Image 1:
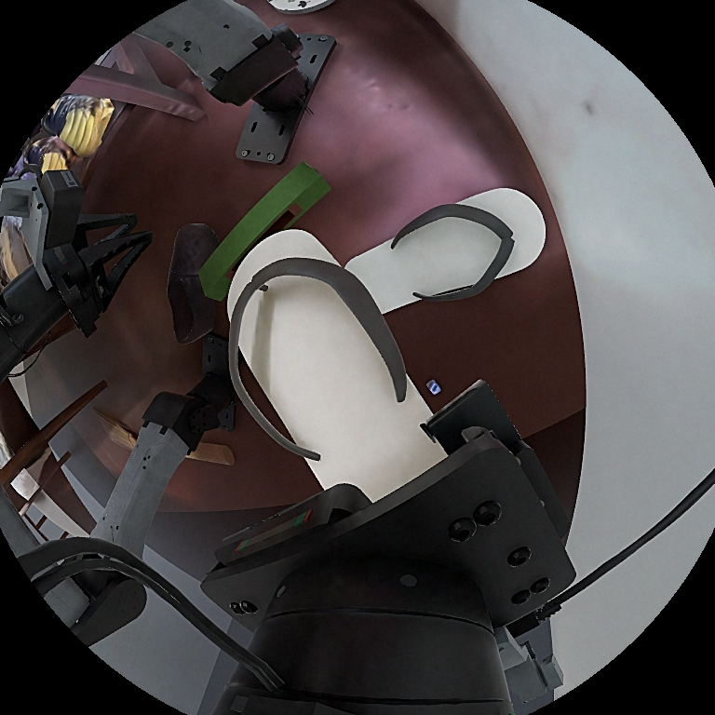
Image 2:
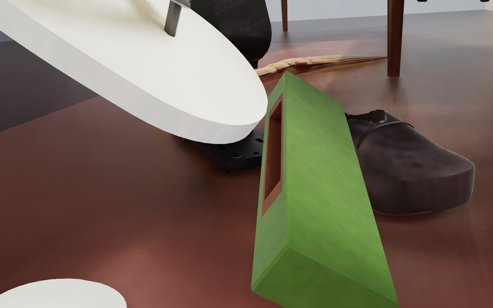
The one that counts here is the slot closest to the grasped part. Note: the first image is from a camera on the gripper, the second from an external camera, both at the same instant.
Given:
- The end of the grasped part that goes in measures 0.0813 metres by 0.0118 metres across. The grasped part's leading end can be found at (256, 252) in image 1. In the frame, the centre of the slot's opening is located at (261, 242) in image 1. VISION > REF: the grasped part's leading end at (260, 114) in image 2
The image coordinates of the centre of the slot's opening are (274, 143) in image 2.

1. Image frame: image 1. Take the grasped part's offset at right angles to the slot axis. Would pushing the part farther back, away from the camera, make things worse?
No
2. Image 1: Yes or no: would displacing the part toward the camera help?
No
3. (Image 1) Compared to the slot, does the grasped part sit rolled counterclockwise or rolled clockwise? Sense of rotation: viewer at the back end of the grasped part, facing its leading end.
Clockwise
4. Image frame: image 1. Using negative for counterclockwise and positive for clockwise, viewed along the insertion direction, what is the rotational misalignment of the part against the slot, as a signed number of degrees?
+4°
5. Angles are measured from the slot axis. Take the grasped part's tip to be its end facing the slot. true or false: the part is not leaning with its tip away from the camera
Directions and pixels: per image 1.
false
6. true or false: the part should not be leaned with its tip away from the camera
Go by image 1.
true
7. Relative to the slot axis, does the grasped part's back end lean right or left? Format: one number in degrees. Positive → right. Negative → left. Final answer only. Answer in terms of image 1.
0
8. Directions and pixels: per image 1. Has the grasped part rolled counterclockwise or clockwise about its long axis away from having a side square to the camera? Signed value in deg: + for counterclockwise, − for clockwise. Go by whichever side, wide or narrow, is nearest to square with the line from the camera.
+19
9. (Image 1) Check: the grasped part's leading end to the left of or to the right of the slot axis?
Left
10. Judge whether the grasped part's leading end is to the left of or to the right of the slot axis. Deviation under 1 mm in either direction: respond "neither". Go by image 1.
Left
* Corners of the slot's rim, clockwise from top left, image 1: (288, 209), (295, 216), (239, 274), (230, 270)
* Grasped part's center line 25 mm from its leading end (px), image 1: (264, 266)
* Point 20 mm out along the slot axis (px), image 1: (268, 254)
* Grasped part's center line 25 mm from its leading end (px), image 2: (216, 85)
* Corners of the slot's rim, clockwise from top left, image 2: (281, 99), (280, 179), (263, 201), (269, 117)
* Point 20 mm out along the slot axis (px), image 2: (237, 122)
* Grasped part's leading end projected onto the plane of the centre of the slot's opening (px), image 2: (281, 126)
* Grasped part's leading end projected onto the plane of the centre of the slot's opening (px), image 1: (252, 245)
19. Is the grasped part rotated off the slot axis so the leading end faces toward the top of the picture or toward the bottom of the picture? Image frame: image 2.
Down
